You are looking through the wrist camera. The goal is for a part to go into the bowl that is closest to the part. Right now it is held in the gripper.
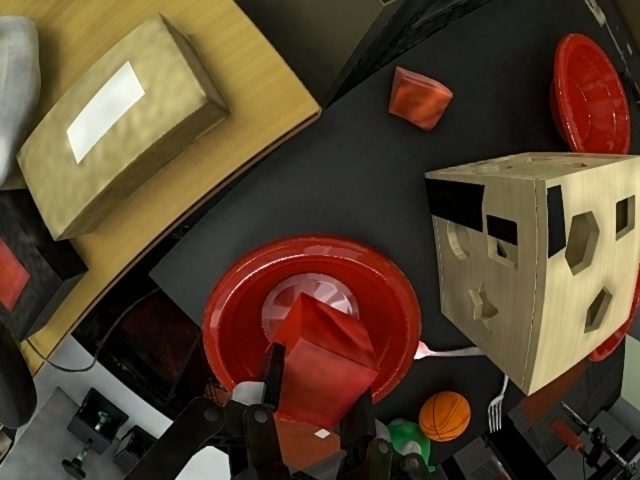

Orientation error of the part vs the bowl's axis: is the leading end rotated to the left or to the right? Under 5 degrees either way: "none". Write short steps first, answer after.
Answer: Leading end at (314, 337)
30 mm back along its center line: (320, 365)
If it were straight, that would be at (319, 365)
The difference has a component of 0.8 px to the right
At about 1.88 px/mm, that's 0.8 / 1.88 = 0.4 mm
Its back end leans asin(0.4 / 30) = 1° that way, so its leading end points to the left
Answer: none

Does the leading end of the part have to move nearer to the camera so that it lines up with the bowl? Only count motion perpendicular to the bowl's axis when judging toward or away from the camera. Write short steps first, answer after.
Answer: Leading end at (314, 337), bowl at (315, 349)
Gap along the axis ≈ 32.6 mm
Pushed straight in, it lands at (310, 313)
Its miss has a component of 36.3 px nearer to the camera
Scale that way ≈ 1.14 px/mm
Offset = 36.3 / 1.14 = 31.8 mm
Answer: no
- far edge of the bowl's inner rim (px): (327, 414)
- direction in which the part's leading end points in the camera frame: [-0.12, -0.22, 0.97]
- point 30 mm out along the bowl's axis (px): (319, 373)
